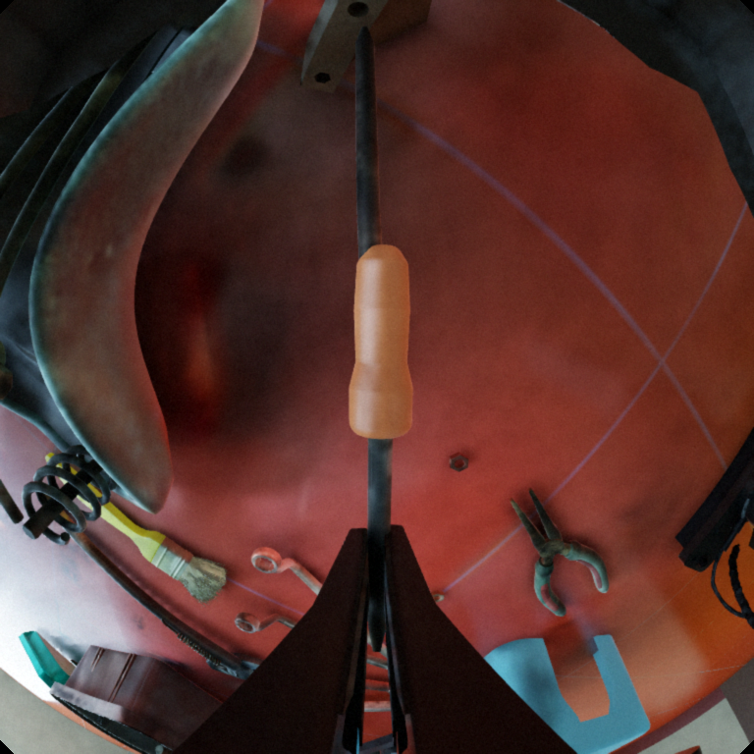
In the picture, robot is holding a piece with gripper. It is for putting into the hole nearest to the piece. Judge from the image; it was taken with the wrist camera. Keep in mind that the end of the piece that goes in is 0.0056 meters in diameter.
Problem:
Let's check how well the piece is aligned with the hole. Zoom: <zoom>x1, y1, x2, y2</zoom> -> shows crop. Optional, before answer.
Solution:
<zoom>300, 0, 450, 150</zoom>
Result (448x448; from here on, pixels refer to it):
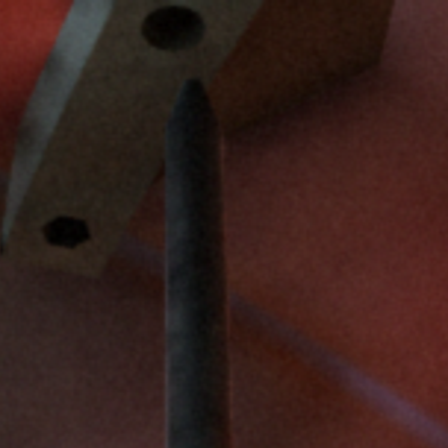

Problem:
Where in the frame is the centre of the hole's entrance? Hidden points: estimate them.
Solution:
(173, 29)

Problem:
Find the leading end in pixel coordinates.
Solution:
(192, 84)

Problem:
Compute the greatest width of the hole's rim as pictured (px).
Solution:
64 px

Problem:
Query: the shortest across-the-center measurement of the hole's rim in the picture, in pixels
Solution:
45 px

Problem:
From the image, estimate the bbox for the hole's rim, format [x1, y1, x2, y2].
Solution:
[141, 6, 205, 51]

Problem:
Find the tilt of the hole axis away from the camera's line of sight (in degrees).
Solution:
30.5°

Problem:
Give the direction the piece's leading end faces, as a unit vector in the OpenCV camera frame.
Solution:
[-0.01, -0.99, -0.11]

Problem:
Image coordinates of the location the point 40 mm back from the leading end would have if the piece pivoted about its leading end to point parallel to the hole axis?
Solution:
(191, 332)

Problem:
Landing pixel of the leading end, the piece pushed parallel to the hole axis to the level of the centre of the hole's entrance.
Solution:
(192, 69)

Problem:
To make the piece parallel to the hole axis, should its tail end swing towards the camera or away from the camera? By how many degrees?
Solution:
towards, 7.6°

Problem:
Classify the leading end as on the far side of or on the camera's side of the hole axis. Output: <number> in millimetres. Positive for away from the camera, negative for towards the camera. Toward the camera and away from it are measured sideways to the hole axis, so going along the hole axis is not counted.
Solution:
6

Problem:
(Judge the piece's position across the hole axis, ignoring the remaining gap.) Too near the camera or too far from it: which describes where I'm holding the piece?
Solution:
Too far from it.

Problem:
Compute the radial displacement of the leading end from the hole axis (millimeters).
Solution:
6 mm
